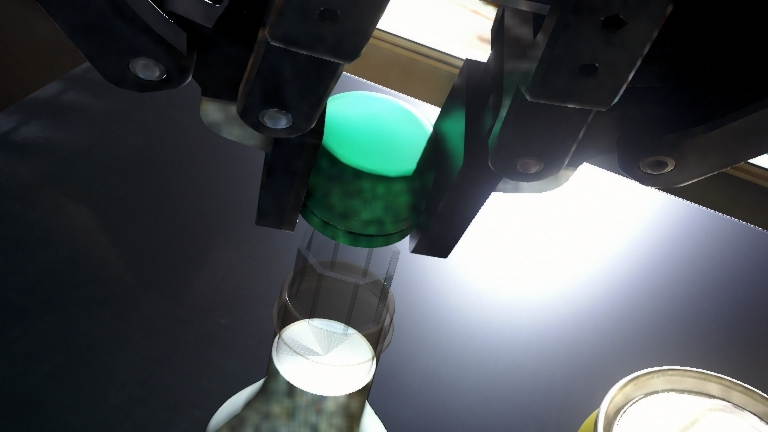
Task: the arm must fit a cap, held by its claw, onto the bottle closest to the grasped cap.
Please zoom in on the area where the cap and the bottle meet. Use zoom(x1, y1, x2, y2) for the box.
zoom(210, 50, 450, 290)
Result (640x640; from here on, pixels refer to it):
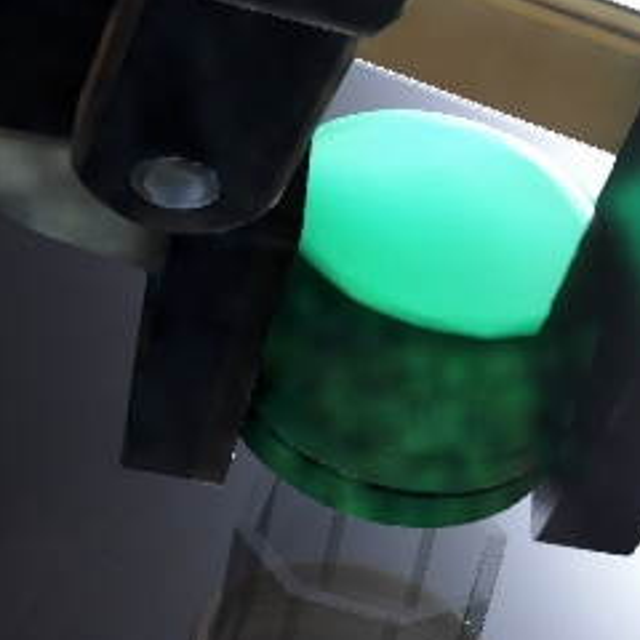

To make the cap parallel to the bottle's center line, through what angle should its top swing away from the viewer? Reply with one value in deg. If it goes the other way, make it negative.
7.8

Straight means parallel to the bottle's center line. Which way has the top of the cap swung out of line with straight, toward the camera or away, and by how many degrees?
Toward the camera, 7.8°

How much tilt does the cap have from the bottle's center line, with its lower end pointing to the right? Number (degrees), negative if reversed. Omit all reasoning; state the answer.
-2.6

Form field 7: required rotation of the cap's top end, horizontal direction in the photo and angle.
Left, 2.6°

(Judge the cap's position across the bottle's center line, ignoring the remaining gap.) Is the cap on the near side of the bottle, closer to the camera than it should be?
No

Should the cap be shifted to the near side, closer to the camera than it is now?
Yes

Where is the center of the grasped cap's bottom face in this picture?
[391, 401]

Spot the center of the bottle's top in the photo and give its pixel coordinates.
[376, 531]

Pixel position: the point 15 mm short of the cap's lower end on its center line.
[437, 247]

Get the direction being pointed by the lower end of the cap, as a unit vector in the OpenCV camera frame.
[-0.23, 0.69, 0.68]

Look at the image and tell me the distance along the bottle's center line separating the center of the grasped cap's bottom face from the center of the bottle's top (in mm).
10.1 mm

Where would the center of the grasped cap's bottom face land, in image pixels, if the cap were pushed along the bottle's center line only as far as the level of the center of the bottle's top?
[366, 509]
